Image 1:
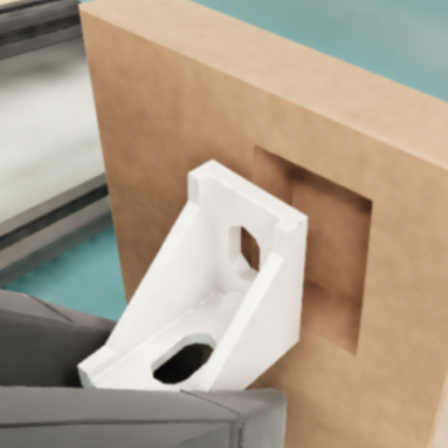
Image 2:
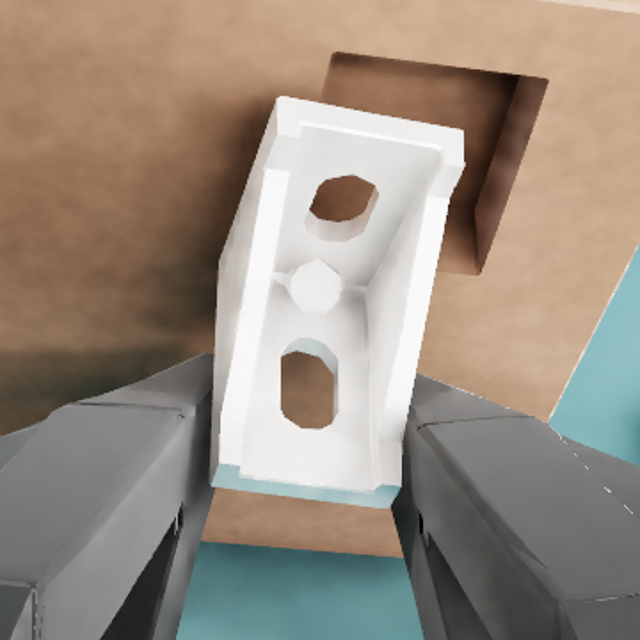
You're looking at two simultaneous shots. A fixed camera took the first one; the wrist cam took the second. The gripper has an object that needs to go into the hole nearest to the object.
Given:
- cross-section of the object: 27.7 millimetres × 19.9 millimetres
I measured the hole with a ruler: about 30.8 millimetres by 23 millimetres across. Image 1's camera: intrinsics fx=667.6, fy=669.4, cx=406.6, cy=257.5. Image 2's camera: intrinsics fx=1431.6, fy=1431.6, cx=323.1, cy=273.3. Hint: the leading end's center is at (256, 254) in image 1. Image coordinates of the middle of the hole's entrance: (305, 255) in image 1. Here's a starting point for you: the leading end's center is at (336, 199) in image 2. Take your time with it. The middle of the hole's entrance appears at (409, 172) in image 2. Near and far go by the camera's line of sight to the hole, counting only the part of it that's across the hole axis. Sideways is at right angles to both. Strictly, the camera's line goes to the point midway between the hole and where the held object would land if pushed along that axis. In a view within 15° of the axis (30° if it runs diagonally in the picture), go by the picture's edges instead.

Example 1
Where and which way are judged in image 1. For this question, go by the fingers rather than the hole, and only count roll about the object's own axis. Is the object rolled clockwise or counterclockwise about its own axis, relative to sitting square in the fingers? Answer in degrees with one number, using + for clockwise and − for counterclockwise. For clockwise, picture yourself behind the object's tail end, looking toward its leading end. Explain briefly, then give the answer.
Across its leading end, its midline runs from (210, 225) to (304, 284)
Square in the fingers, that would run from (211, 236) to (304, 274)
So it's rolled about 13° clockwise
So: +13
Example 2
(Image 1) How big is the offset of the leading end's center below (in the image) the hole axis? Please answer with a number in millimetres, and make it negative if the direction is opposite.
-4.6
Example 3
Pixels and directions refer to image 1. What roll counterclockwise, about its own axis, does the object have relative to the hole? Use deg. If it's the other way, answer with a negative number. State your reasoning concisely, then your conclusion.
Across its leading end, its midline runs from (210, 225) to (304, 284)
Matched to the hole, that would run from (210, 229) to (305, 281)
So it's rolled about 5° clockwise
So: -5
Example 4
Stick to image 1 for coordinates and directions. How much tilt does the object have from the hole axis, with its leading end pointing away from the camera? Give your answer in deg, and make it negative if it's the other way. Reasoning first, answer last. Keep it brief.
If it were straight, the object would be seen about 54° from end-on
It's seen about 57° from end-on
Its tail end leans 57 - 54 = 3° away from the camera, so its leading end points towards the camera
So: -3
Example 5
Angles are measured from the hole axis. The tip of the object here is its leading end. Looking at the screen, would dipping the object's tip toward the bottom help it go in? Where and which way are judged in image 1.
Yes
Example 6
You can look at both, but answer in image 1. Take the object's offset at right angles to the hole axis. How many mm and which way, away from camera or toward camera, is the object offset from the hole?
6.2 mm away from the camera.
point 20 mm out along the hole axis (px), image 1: (213, 323)
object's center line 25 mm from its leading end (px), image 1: (129, 348)
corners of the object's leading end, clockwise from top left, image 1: (208, 156), (312, 217), (299, 341), (212, 283)
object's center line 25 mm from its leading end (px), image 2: (333, 406)
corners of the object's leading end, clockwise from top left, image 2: (271, 94), (469, 129), (390, 288), (218, 261)
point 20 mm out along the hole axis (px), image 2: (416, 324)
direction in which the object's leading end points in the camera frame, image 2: [0.01, -0.81, 0.59]
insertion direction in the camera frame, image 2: [0.00, -0.77, 0.64]
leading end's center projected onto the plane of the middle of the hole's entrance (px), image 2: (336, 177)
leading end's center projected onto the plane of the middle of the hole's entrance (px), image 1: (269, 245)
